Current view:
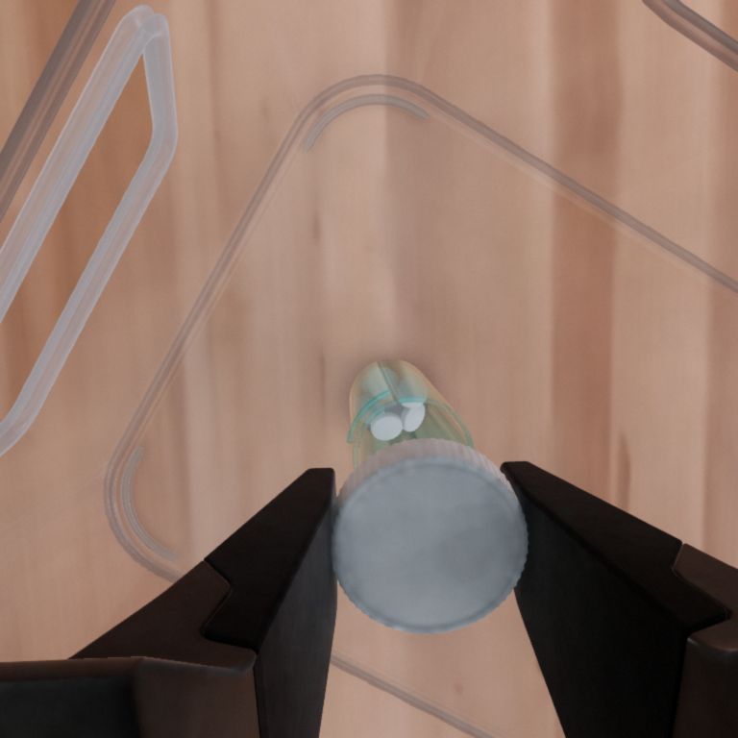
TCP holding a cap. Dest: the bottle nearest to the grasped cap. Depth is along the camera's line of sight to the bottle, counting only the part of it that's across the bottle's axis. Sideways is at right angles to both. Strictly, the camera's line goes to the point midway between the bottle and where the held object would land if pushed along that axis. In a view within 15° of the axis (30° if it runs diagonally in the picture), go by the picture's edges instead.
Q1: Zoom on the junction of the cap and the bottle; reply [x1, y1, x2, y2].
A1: [250, 270, 590, 610]
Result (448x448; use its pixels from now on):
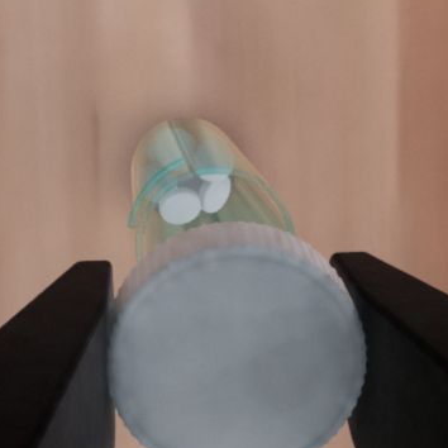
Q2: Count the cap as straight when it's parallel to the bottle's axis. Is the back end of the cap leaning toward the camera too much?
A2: No
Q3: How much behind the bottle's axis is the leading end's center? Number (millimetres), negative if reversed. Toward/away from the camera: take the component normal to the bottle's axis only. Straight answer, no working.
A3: 0.2
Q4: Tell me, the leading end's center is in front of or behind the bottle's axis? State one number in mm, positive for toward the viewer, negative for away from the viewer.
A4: -0.2
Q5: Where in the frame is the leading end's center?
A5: (230, 336)
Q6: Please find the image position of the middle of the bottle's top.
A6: (216, 247)
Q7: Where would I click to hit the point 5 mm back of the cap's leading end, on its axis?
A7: (235, 359)
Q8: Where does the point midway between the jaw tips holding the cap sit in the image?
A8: (220, 303)
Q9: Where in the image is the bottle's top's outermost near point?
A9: (188, 171)
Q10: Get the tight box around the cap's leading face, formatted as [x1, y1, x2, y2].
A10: [106, 219, 353, 445]
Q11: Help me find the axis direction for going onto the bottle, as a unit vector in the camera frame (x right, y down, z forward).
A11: [-0.04, -0.14, 0.99]
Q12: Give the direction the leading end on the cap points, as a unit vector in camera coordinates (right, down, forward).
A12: [-0.02, -0.26, 0.97]
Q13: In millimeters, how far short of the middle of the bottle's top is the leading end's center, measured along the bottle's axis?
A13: 32.4 mm
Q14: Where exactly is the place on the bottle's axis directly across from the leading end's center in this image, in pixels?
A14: (248, 327)
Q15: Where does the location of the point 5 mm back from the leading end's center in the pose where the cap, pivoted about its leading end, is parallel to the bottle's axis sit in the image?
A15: (236, 354)
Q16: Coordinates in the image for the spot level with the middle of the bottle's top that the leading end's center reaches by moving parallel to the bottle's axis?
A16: (202, 253)
